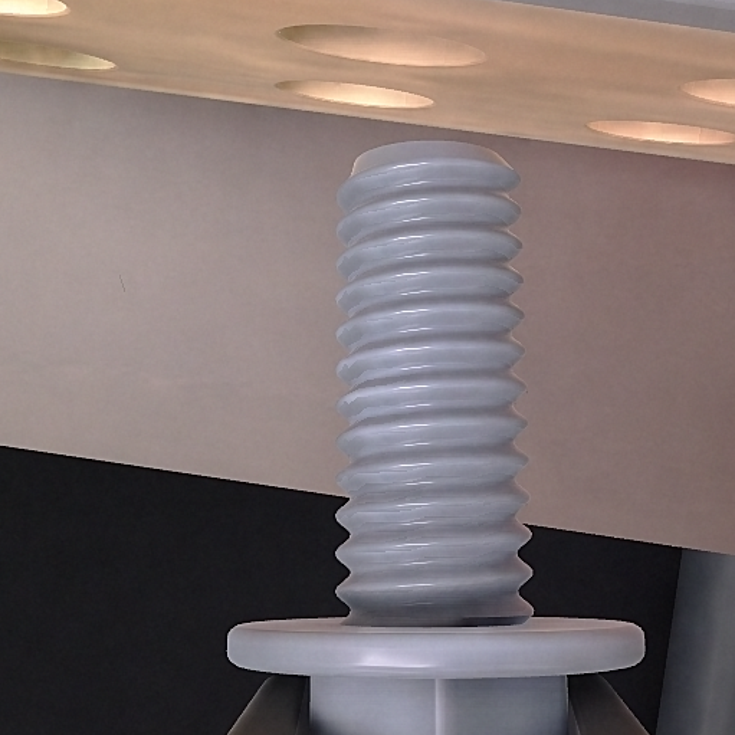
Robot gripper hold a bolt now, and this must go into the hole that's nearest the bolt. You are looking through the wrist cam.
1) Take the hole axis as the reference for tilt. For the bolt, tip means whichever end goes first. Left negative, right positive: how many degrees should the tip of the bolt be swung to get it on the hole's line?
7°
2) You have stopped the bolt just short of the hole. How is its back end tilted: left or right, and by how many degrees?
Right, 7°
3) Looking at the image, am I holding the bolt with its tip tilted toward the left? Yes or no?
Yes
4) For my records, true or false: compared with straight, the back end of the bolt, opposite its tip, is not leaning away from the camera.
True
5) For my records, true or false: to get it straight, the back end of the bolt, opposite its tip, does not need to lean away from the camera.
False
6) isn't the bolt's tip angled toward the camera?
no
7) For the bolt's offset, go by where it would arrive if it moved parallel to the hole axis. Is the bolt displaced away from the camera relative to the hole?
Yes
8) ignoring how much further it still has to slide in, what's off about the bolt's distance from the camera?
it's too far
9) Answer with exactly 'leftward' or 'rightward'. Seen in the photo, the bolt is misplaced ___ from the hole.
rightward
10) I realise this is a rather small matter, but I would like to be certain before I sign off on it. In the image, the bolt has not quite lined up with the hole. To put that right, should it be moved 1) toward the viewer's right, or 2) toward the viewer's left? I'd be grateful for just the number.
2
